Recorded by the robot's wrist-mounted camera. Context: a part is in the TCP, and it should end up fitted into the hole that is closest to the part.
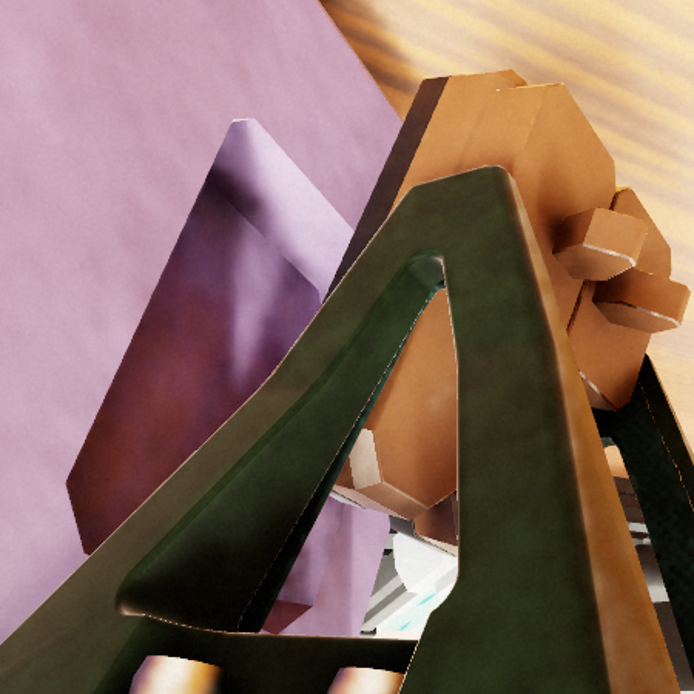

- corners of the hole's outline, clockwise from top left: (240, 102), (410, 295), (300, 645), (41, 534)
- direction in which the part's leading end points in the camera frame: [-0.78, -0.10, 0.62]
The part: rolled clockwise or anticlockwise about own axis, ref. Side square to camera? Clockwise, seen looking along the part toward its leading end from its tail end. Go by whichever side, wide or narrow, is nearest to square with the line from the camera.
clockwise
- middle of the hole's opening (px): (271, 385)
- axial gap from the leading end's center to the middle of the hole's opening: 23 mm
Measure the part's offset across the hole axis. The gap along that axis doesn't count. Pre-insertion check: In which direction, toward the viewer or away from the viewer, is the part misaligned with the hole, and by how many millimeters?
Away from the viewer, 14 mm
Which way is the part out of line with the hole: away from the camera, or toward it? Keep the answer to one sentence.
It is out of line away from the camera.
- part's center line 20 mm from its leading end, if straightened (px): (560, 324)
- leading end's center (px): (441, 326)
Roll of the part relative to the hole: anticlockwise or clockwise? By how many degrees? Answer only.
3.3° anticlockwise
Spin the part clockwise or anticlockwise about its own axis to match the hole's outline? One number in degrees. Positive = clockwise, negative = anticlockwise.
+3.3
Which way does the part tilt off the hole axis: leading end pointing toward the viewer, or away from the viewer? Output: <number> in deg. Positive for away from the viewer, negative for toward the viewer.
+8.3
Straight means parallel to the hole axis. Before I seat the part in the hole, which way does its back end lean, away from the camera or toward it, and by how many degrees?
Toward the camera, by 8.3 degrees.
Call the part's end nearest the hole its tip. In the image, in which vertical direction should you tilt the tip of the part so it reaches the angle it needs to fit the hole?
Down
